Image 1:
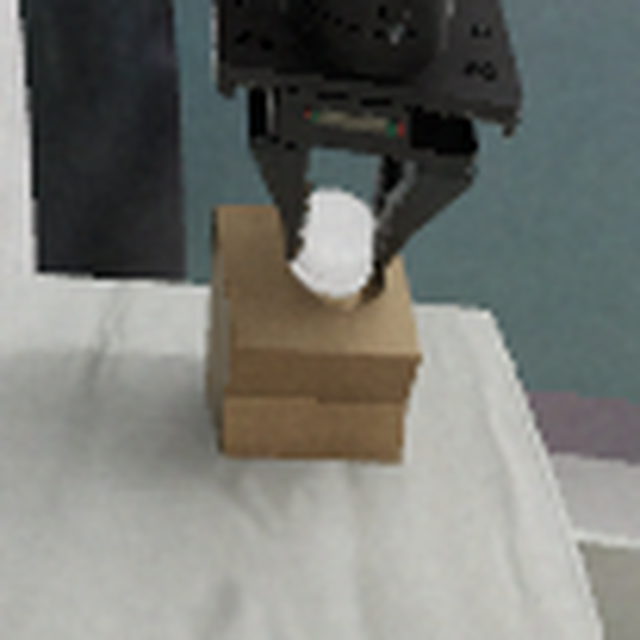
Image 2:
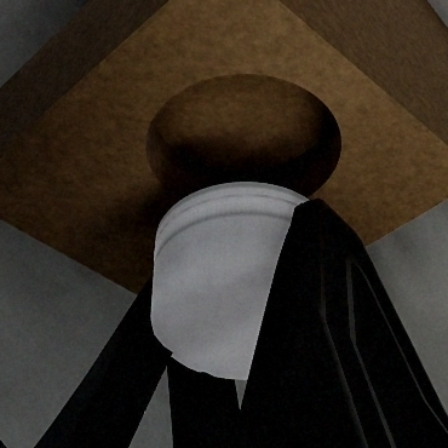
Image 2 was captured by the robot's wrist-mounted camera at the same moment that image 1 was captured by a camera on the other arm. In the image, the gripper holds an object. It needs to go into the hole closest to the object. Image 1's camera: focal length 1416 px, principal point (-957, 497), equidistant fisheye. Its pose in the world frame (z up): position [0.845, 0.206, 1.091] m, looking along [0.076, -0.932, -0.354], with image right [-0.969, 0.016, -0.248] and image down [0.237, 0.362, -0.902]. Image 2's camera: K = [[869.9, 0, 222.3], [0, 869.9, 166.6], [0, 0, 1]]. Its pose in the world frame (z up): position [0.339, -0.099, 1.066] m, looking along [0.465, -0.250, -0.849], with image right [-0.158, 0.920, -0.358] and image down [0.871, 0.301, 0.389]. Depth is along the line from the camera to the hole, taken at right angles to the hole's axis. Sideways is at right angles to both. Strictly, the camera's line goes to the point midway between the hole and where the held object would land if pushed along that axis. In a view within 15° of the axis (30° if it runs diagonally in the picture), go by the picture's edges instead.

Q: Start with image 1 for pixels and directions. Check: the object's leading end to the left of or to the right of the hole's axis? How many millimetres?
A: Left, 5.3 mm
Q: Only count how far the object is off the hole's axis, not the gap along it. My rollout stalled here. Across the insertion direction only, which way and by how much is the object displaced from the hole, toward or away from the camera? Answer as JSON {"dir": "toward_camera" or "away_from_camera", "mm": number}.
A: {"dir": "toward_camera", "mm": 10.4}
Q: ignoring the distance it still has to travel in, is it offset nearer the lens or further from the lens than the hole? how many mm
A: nearer the lens, 10.4 mm
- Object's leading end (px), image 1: (329, 261)
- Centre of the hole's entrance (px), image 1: (341, 269)
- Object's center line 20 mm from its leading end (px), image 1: (336, 220)
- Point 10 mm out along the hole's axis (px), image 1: (344, 250)
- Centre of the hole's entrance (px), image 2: (243, 150)
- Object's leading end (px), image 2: (243, 241)
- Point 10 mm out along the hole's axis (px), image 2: (244, 189)
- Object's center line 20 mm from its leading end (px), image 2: (246, 333)
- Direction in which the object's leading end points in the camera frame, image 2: [0.00, -0.71, 0.70]
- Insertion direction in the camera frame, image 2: [0.00, -0.71, 0.70]
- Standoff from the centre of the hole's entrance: 12.2 mm
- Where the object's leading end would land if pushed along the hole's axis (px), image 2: (243, 193)
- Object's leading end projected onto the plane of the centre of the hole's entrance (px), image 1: (324, 286)
